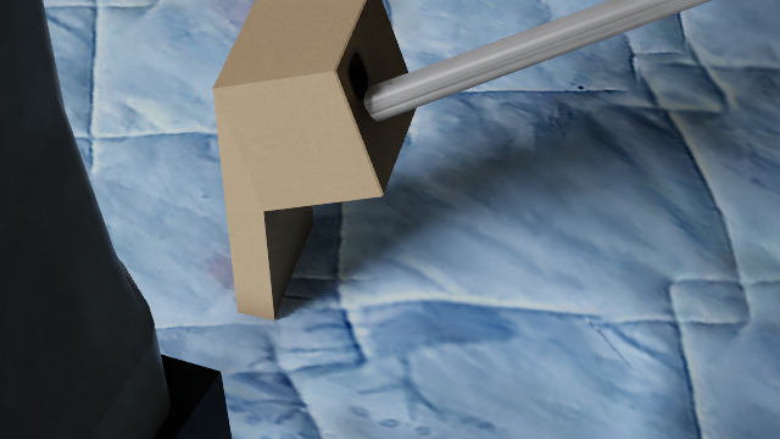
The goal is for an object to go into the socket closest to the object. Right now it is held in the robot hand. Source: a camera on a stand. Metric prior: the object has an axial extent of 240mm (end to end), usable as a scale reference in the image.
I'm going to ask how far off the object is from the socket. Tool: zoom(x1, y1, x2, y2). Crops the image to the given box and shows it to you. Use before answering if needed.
zoom(330, 10, 490, 170)
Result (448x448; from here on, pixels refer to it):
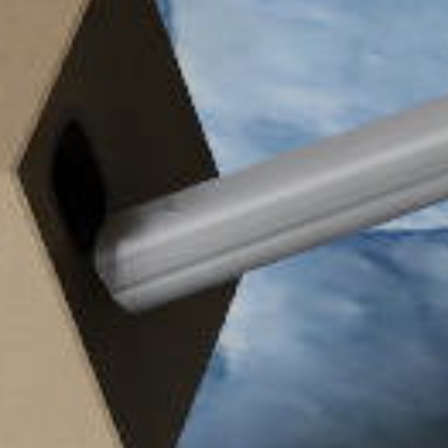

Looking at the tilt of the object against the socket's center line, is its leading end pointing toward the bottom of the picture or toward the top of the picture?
Down

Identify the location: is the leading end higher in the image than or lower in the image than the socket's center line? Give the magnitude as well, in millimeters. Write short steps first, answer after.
Leading end at (113, 268), socket at (79, 187)
Gap along the axis ≈ 1.5 mm
Pushed straight in, it lands at (97, 270)
Its miss has a component of 84.8 px toward the bottom of the picture
Scale that way ≈ 12.14 px/mm
Offset = 84.8 / 12.14 = 7.0 mm
Answer: 7.0 mm lower

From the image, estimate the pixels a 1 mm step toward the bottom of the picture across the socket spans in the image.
12.2

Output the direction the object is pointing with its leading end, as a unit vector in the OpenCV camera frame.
[-0.86, 0.29, 0.42]

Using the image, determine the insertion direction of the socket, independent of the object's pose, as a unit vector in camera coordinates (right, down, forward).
[-0.92, 0.11, 0.37]

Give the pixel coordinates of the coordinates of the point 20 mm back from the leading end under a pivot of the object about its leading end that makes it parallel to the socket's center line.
(339, 236)
